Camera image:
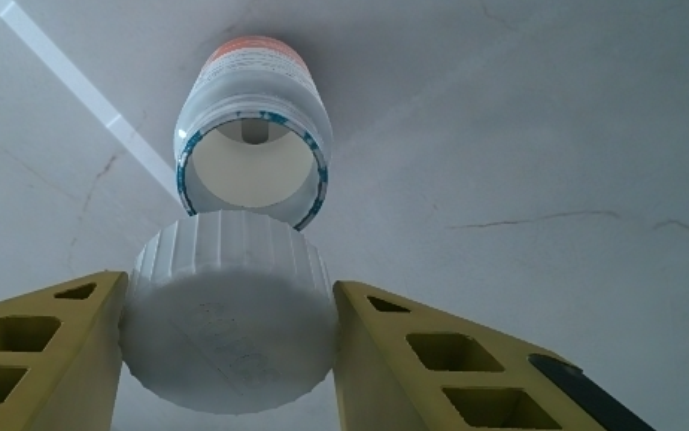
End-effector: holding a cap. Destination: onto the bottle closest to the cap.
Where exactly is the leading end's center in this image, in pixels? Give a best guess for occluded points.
x=229, y=289
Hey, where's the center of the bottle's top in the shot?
x=251, y=183
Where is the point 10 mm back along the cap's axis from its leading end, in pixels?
x=229, y=327
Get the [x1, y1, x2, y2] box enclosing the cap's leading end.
[130, 208, 328, 355]
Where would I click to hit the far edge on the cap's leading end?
x=225, y=355
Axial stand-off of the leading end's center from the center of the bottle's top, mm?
18.0 mm
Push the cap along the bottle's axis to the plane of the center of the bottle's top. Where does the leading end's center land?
x=233, y=241
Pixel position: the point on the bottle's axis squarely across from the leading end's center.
x=250, y=225
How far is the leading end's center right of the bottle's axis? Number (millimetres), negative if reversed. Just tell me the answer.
-3.3
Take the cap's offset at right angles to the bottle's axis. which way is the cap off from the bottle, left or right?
left
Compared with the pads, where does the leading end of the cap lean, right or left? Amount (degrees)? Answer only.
1° left
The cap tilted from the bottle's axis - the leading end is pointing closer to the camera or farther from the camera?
Closer
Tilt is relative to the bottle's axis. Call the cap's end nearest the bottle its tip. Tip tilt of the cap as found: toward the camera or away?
As found, the tip is tilted 5° toward the camera.
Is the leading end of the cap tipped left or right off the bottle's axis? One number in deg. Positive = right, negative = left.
-4
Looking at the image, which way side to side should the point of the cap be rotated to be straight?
Right
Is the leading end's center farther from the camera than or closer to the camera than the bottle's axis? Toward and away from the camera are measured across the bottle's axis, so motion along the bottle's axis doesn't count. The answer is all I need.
Farther
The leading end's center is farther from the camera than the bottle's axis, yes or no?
Yes
